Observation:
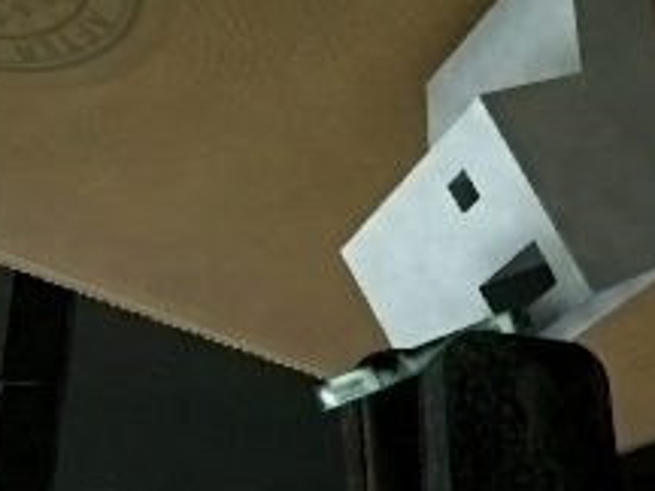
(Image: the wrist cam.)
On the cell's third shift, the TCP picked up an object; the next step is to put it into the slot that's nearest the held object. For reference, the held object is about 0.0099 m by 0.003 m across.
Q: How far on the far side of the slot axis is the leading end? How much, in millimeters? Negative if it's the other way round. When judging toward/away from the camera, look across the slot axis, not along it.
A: -0.3
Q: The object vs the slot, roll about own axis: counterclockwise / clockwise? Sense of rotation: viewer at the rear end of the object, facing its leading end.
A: Clockwise
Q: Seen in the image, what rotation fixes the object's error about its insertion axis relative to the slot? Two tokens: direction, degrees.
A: anticlockwise 11
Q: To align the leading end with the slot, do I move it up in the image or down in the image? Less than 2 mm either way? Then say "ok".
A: Up
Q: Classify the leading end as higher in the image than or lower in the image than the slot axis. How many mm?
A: 4.0 mm lower
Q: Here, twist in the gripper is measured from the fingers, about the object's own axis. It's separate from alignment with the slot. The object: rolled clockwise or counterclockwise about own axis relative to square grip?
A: Clockwise
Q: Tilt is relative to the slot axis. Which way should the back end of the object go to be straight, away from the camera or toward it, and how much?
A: Toward the camera, 6 degrees.
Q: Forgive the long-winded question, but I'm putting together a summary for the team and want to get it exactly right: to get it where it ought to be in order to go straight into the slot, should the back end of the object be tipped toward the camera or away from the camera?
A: Toward
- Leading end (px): x=507, y=323
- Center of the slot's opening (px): x=516, y=285
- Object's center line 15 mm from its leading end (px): x=409, y=363
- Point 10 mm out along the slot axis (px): x=459, y=306
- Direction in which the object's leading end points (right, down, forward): [0.78, -0.33, 0.53]
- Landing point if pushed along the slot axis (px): x=529, y=314
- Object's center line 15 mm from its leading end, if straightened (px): x=417, y=360
